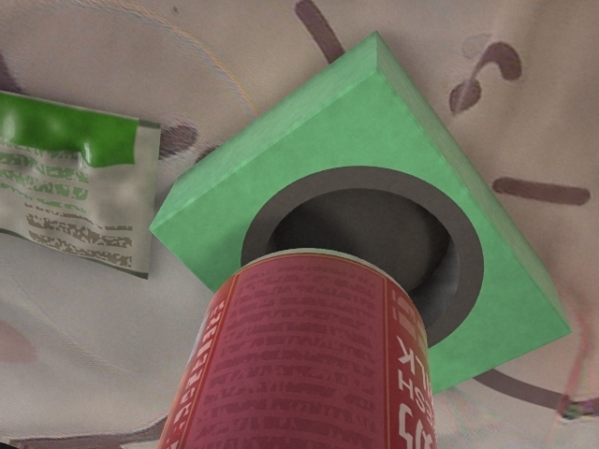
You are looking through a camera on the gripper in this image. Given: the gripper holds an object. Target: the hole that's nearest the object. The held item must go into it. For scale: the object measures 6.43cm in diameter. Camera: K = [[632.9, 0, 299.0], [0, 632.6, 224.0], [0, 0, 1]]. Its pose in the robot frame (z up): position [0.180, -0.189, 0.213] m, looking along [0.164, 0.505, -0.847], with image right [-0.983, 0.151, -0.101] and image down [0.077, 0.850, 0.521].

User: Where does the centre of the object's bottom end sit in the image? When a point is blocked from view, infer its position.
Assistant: (314, 336)
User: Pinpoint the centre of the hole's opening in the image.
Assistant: (359, 274)
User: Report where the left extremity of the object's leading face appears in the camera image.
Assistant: (210, 327)
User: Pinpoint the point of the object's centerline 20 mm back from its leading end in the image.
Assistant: (308, 386)
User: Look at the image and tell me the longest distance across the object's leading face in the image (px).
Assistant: 212 px
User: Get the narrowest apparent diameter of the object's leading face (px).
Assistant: 161 px
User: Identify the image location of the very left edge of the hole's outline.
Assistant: (263, 266)
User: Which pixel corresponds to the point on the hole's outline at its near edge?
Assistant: (368, 188)
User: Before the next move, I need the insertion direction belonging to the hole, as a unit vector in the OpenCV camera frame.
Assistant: [0.10, -0.52, 0.85]
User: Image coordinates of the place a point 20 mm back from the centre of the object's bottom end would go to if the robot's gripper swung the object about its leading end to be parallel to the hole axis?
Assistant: (308, 387)
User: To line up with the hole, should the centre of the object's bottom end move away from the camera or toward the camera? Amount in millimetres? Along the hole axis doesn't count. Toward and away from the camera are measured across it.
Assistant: Away, 0.6 mm
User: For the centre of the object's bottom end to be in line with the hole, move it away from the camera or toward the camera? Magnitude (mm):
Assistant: Away, 0.6 mm
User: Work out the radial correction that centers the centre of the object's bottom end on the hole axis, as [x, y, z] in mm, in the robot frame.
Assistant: [-12.4, 2.8, 0.0]
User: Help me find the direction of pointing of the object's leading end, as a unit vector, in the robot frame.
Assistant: [0.00, 0.01, -1.00]
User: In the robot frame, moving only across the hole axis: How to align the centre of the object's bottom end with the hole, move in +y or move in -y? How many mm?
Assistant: +y, 2.8 mm
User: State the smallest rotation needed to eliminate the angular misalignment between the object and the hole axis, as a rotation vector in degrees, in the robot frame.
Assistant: [-1, 0, 0]
